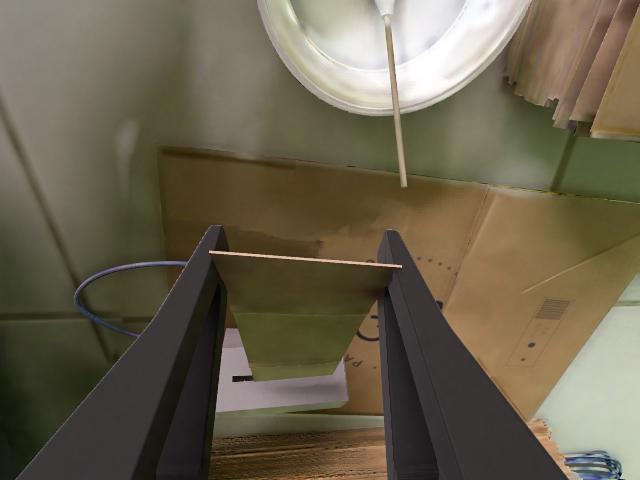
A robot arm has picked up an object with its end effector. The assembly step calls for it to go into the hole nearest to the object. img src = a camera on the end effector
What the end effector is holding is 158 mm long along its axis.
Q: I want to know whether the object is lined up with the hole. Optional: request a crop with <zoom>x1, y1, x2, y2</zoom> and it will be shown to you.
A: <zoom>190, 240, 380, 430</zoom>
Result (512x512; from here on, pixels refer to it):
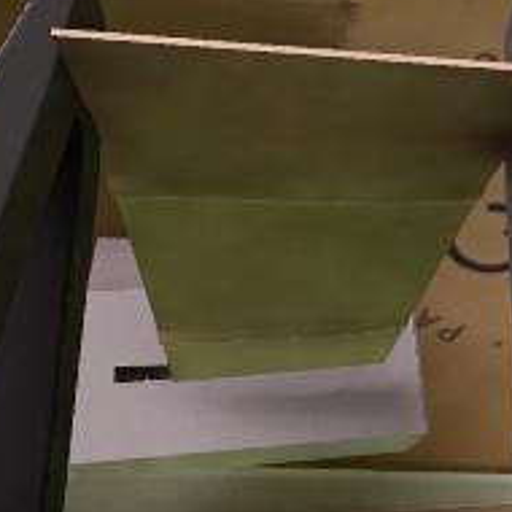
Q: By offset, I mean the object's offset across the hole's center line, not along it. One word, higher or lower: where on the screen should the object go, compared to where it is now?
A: higher
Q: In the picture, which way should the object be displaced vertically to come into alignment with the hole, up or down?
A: Up
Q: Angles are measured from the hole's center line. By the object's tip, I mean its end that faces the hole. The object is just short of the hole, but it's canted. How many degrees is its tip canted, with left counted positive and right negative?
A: -4°
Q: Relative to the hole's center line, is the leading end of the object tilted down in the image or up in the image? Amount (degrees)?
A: Up, 1°
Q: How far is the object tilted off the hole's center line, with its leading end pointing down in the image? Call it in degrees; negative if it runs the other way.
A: -1
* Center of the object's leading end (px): [280, 371]
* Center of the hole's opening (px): [220, 367]
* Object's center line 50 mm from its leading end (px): [285, 318]
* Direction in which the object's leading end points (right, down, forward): [-0.07, 0.48, 0.88]
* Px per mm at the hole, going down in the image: 4.6
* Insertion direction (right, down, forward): [-0.14, 0.49, 0.86]
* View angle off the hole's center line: 11°
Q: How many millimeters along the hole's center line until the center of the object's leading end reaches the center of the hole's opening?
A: Can't tell exactly when looking along the axis: roughly 3 to 30 mm. A look from the side would help.
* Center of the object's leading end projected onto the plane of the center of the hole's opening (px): [273, 386]
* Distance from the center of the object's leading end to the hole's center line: 12.8 mm
